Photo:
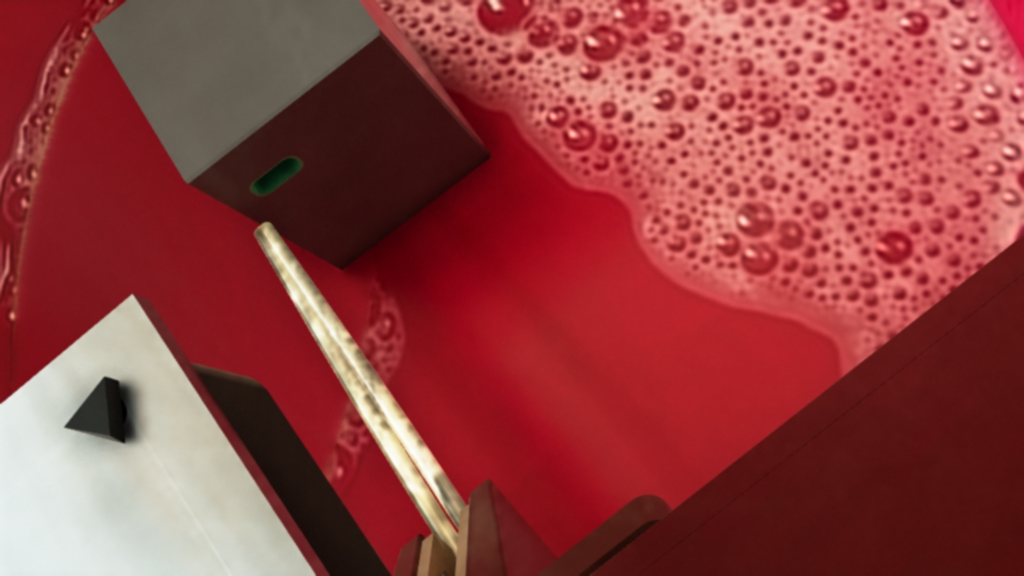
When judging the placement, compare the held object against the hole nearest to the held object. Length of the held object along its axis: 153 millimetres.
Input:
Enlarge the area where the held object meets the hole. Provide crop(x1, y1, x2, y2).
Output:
crop(130, 90, 390, 350)
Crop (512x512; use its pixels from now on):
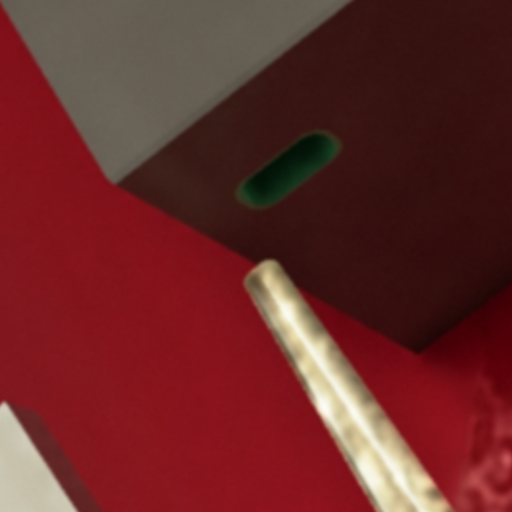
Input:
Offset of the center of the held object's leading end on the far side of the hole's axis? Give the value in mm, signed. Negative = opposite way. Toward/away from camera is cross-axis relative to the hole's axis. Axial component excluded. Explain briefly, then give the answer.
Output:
Leading end at (258, 269), hole at (289, 170)
Gap along the axis ≈ 4.5 mm
Pushed straight in, it lands at (231, 226)
Its miss has a component of 18.6 px farther from the camera
Scale that way ≈ 6.23 px/mm
Offset = 18.6 / 6.23 = 3.0 mm
Answer: +3.0
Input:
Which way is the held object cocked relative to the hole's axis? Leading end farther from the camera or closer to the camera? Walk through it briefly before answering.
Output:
Leading end at (258, 269)
20 mm back along its center line: (378, 455)
If it were straight, that would be at (382, 468)
The difference has a component of 12.0 px closer to the camera
At about 5.02 px/mm, that's 12.0 / 5.02 = 2.4 mm
Its tail end leans asin(2.4 / 20) = 7° that way, so its leading end points farther from the camera
Answer: Farther
